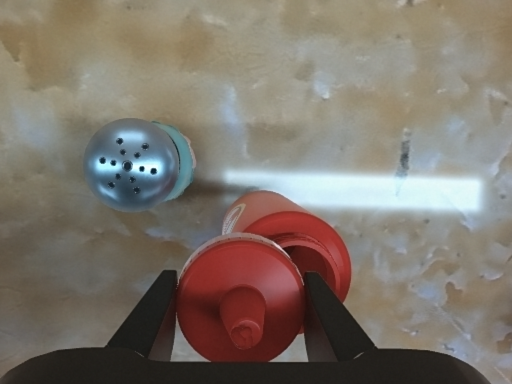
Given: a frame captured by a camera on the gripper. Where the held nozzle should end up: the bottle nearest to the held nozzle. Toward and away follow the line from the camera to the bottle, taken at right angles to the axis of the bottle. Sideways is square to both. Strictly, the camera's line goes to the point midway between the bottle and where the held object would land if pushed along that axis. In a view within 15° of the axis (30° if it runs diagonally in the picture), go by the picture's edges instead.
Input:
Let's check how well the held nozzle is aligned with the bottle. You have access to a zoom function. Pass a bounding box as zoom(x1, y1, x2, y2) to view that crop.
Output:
zoom(60, 84, 360, 384)
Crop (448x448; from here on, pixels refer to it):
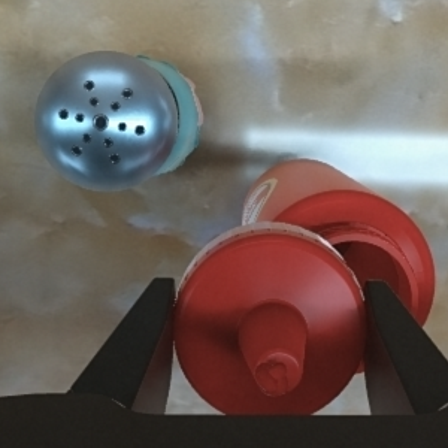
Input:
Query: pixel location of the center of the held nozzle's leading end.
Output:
[267, 311]
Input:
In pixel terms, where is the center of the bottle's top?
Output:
[352, 300]
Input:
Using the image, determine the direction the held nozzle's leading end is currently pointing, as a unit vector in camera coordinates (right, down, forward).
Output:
[-0.08, -0.08, 0.99]
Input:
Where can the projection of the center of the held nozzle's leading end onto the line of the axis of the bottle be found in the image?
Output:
[357, 309]
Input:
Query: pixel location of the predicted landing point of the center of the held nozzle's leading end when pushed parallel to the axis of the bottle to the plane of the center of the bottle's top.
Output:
[266, 302]
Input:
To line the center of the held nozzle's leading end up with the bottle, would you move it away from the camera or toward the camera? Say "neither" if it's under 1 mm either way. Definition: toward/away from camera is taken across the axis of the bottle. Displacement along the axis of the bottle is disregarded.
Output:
away
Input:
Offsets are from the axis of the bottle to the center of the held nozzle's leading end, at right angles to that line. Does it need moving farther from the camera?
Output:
Yes.
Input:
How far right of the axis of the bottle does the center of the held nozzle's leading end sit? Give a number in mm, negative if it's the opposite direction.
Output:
-18.1
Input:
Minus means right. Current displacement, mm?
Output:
18.1 mm
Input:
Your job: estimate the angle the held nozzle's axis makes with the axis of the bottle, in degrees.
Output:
0 deg
